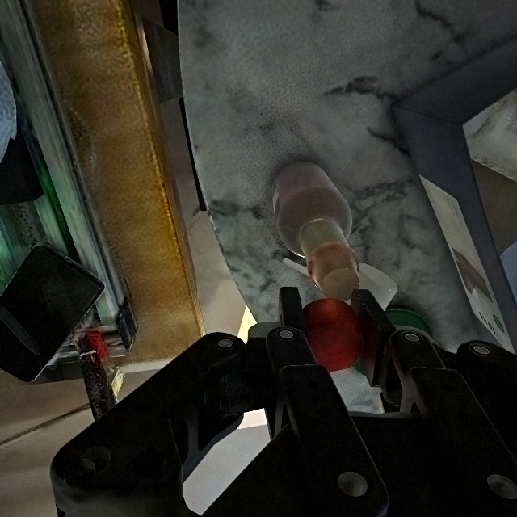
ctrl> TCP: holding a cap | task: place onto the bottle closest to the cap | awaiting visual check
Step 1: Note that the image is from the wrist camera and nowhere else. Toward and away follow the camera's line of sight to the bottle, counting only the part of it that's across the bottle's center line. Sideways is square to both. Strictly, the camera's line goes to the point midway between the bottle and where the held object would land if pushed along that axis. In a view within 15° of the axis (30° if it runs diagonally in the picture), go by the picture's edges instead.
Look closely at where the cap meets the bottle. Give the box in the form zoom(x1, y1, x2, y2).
zoom(250, 260, 390, 400)
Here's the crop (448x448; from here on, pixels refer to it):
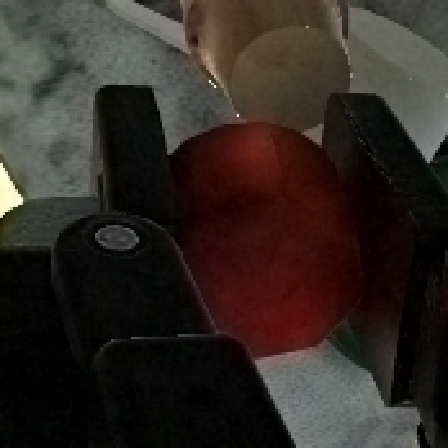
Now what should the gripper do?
Tilt the cap's rear end 3 degrees right and 6 degrees towards the camera, pivoting on its leading end. Move the cap 11 mm right and 5 mm away from the camera. Then slide it straight on.
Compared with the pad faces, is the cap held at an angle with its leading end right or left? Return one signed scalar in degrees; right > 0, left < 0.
0
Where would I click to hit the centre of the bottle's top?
(290, 81)
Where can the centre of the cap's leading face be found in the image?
(242, 202)
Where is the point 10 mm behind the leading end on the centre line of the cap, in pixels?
(254, 258)
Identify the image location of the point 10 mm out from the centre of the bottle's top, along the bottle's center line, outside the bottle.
(304, 115)
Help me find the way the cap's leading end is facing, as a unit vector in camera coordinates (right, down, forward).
[0.00, -0.51, 0.86]
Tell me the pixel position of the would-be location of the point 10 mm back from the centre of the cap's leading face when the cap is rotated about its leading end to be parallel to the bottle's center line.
(256, 250)
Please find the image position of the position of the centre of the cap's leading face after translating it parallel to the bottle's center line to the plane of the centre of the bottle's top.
(207, 78)
